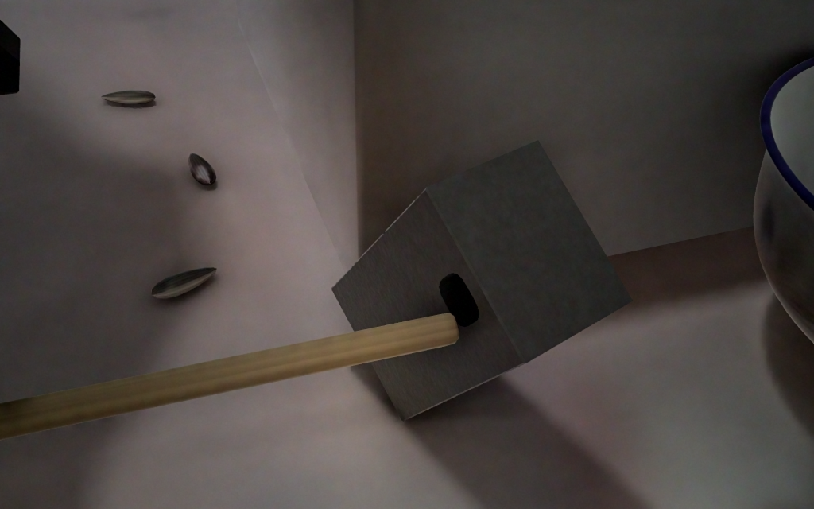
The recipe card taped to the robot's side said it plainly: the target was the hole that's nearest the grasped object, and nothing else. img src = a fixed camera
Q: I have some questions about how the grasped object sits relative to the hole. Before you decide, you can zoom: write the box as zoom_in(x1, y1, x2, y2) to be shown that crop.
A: zoom_in(330, 240, 520, 430)
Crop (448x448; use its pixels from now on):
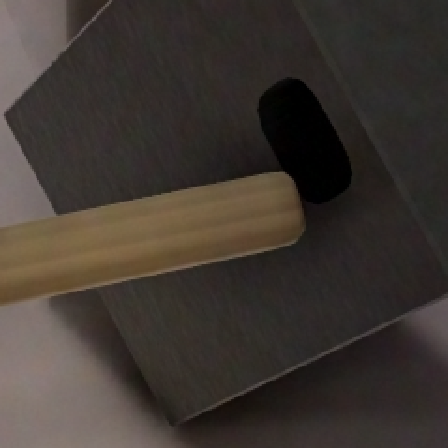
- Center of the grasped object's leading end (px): (298, 205)
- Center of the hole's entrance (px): (303, 141)
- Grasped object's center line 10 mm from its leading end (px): (195, 227)
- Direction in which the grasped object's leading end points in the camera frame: [0.96, -0.18, 0.20]
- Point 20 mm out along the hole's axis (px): (129, 230)
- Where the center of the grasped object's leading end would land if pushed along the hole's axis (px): (316, 196)
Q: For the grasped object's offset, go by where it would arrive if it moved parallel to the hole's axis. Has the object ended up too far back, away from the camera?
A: Yes
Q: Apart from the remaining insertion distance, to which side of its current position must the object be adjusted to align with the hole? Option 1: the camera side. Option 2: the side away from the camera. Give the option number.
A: 1
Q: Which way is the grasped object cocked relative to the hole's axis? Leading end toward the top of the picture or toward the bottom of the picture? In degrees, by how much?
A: Down, 15.4°
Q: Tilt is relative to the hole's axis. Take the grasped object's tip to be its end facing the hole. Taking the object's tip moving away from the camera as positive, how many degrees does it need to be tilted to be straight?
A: 15.2°
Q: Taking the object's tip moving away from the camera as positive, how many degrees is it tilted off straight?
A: -15.2°
